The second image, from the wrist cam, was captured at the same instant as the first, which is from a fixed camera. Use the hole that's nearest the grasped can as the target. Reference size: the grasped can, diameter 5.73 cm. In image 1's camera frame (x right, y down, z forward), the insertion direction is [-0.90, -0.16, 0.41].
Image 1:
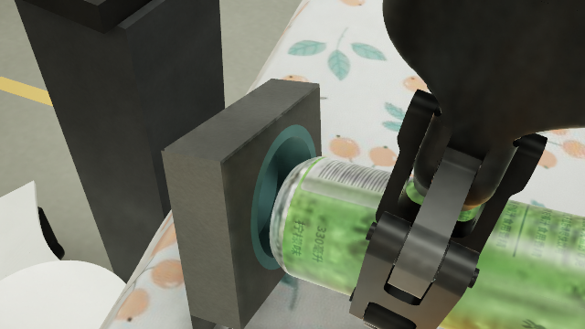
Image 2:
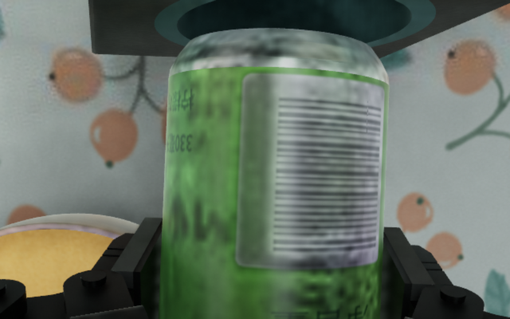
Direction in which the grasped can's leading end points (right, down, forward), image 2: [0.04, -1.00, 0.01]
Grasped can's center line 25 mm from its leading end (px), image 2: (275, 144)
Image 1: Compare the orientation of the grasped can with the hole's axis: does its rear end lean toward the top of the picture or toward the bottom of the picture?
Down
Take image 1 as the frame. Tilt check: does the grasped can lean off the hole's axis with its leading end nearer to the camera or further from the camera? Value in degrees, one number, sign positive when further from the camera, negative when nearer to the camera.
1.4
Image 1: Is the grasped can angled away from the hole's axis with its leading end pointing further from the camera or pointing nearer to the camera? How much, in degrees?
1.4 degrees further
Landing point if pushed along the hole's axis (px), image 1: (286, 209)
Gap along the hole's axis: 5 mm
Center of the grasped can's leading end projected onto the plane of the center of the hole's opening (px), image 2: (279, 33)
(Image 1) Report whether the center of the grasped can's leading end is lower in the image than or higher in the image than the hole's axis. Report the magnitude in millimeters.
6 mm lower
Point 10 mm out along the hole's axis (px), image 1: (306, 201)
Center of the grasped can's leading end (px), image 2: (279, 50)
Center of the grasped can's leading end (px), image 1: (295, 211)
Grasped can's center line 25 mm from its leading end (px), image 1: (343, 225)
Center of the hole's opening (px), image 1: (287, 197)
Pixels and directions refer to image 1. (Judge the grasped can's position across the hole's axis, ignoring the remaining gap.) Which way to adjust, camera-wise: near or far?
Near.
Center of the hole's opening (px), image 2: (292, 27)
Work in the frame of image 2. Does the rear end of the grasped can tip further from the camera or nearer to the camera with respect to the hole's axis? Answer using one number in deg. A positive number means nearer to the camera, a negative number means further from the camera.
-0.9
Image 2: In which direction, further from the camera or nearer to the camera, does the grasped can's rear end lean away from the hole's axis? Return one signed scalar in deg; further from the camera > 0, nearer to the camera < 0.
0.9
